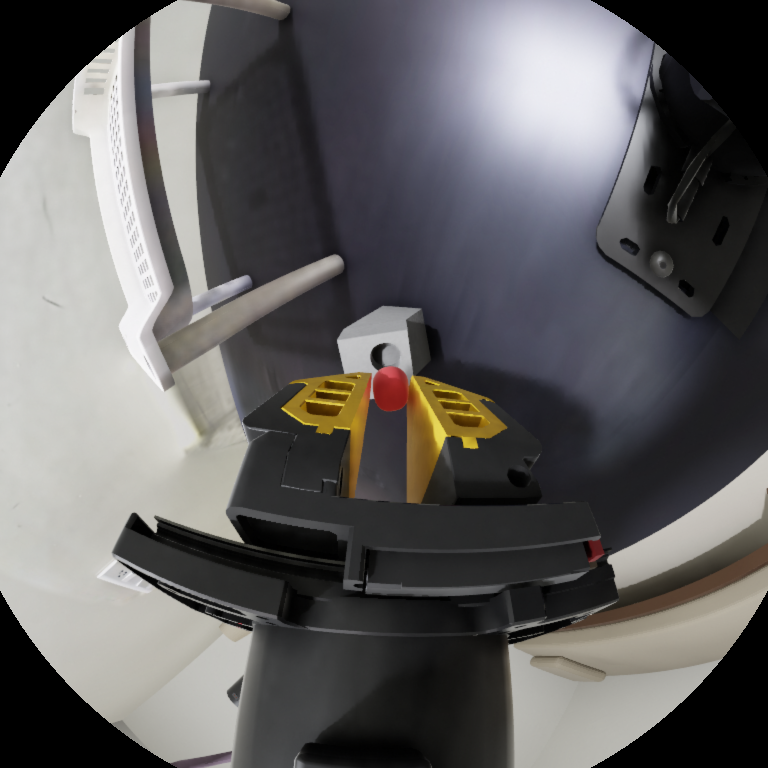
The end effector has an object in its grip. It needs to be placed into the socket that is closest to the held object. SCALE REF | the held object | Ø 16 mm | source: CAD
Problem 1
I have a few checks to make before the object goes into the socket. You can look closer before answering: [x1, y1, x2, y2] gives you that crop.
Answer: [330, 330, 440, 440]
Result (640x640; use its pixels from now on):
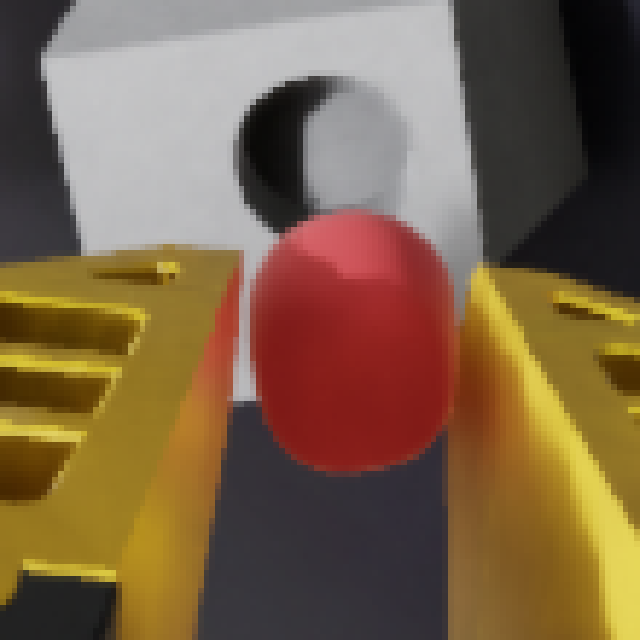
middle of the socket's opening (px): (324, 161)
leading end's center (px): (352, 305)
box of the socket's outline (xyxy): [234, 75, 415, 244]
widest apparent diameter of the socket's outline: 185 px
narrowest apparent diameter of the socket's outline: 169 px
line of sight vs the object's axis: 23°
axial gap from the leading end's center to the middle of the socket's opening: 33.7 mm
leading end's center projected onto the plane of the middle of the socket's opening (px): (356, 158)
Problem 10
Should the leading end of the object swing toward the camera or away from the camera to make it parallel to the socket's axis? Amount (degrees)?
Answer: 2° toward
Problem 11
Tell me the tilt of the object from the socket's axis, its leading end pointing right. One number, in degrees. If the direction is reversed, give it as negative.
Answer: -1
